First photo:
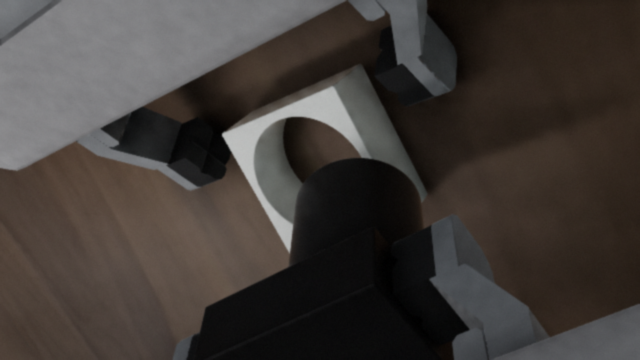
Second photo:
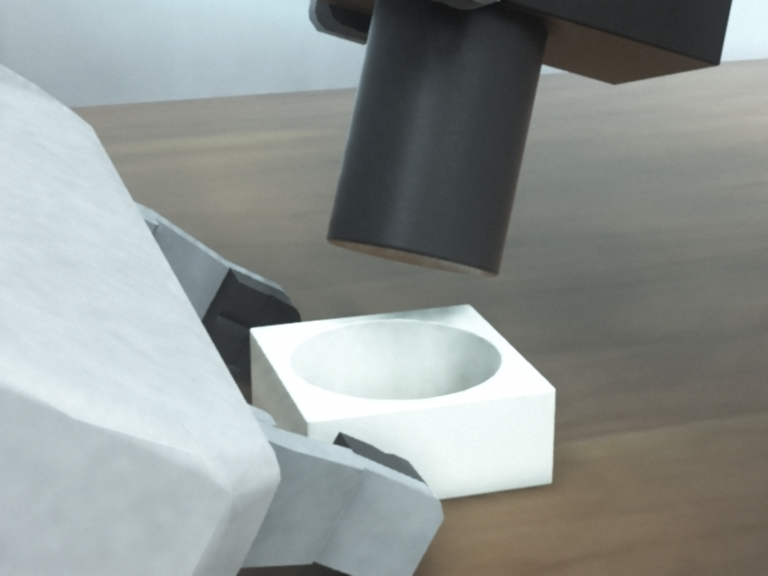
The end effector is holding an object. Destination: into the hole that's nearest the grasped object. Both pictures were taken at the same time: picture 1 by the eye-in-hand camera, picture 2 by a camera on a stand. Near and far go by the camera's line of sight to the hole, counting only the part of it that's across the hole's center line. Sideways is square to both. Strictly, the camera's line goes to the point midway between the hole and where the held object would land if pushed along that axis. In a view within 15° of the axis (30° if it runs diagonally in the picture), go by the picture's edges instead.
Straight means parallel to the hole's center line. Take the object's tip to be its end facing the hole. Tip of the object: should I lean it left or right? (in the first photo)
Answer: Right.
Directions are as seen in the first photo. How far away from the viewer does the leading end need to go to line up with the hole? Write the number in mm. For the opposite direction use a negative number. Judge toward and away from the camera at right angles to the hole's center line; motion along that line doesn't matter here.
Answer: 14.5
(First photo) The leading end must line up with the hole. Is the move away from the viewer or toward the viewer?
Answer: away
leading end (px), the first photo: (358, 208)
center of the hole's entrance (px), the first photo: (310, 177)
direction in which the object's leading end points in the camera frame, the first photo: [0.04, -0.59, 0.80]
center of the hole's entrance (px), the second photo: (395, 357)
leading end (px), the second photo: (411, 259)
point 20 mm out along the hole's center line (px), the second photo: (395, 259)
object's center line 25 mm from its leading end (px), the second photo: (436, 139)
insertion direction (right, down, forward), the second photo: [0.00, 0.94, 0.34]
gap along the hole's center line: 12.6 mm
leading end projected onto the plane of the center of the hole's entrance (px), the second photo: (411, 317)
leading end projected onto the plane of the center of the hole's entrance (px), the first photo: (375, 188)
